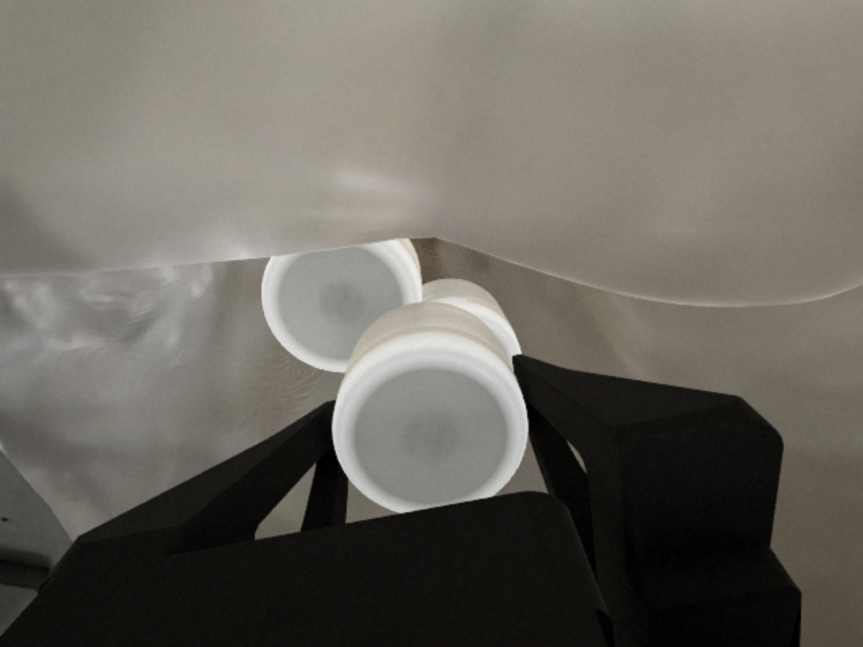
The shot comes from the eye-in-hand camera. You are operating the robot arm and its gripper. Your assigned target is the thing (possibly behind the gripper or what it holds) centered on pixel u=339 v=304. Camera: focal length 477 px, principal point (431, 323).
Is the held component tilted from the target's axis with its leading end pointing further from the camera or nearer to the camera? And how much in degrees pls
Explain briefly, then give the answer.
Leading end at (428, 378)
30 mm back along its center line: (430, 421)
If it were straight, that would be at (432, 428)
The difference has a component of 6.5 px nearer to the camera
At about 3.08 px/mm, that's 6.5 / 3.08 = 2.1 mm
Its rear end leans asin(2.1 / 30) = 4° that way, so its leading end points further from the camera
=> Further, 4 deg
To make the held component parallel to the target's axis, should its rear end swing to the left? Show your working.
Leading end at (428, 378)
30 mm back along its center line: (430, 421)
If it were straight, that would be at (432, 428)
The difference has a component of 3.0 px to the left
At about 3.56 px/mm, that's 3.0 / 3.56 = 0.8 mm
Its rear end leans asin(0.8 / 30) = 2° that way, so its leading end points to the right
=> No
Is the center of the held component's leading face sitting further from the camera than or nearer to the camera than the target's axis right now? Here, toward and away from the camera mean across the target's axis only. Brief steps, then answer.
Leading end at (428, 378), target at (339, 304)
Gap along the axis ≈ 3.0 mm
Pushed straight on, it lands at (427, 374)
Its miss has a component of 58.9 px further from the camera
Scale that way ≈ 2.75 px/mm
Offset = 58.9 / 2.75 = 21.4 mm
=> Further
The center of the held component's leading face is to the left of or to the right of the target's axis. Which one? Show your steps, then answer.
Leading end at (428, 378), target at (339, 304)
Gap along the axis ≈ 3.0 mm
Pushed straight on, it lands at (427, 374)
Its miss has a component of 95.6 px to the right
Scale that way ≈ 3.01 px/mm
Offset = 95.6 / 3.01 = 31.8 mm
=> Right
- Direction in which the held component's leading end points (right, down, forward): [-0.03, -0.29, 0.96]
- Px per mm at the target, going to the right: 3.1
